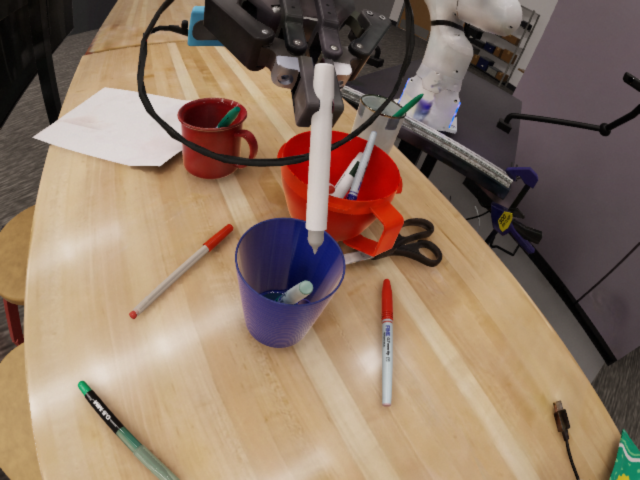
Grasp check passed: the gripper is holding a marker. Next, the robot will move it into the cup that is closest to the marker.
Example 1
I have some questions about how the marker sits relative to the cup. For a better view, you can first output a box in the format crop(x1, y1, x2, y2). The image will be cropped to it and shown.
crop(110, 70, 470, 430)
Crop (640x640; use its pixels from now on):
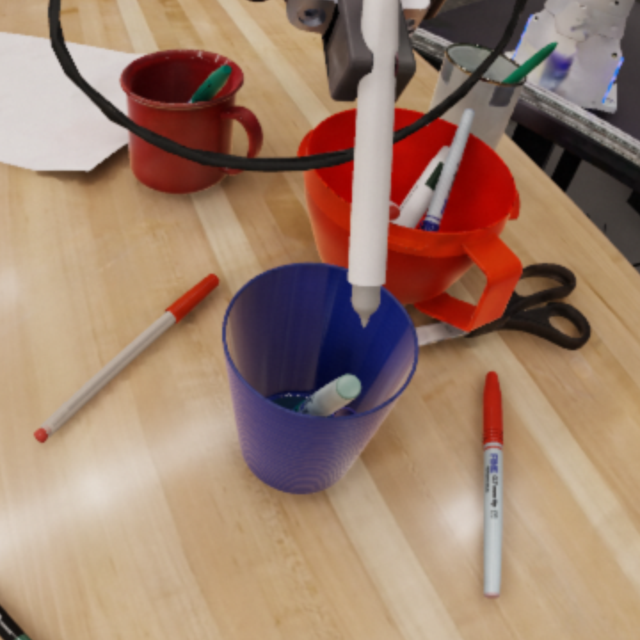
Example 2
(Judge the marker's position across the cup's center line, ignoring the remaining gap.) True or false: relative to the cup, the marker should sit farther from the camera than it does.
True
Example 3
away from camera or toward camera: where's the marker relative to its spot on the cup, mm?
toward camera, 29.9 mm
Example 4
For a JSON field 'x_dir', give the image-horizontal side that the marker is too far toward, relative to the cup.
right
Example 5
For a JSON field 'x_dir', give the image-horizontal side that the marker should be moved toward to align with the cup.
left
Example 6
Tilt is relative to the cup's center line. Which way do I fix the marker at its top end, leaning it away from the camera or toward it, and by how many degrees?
Toward the camera, 30°
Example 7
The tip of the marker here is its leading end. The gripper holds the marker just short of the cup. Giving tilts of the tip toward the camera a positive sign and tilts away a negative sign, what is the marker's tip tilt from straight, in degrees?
+30°
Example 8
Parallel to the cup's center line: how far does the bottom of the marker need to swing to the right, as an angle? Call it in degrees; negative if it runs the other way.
-13
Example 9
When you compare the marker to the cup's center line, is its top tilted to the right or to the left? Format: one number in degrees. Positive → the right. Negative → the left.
-13
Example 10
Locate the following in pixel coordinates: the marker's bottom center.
[364, 327]
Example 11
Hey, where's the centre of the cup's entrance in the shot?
[322, 333]
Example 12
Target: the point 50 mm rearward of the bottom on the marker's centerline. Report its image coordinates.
[371, 168]
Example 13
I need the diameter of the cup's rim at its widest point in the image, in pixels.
192 px
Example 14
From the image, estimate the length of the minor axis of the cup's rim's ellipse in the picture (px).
148 px
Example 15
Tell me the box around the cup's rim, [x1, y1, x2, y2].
[226, 264, 415, 414]
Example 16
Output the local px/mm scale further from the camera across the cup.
1.9
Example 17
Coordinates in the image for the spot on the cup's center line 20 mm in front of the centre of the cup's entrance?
[329, 300]
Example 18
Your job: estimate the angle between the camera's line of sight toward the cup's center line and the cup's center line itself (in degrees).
39 degrees
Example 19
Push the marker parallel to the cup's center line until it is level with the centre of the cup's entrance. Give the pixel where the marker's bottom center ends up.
[340, 401]
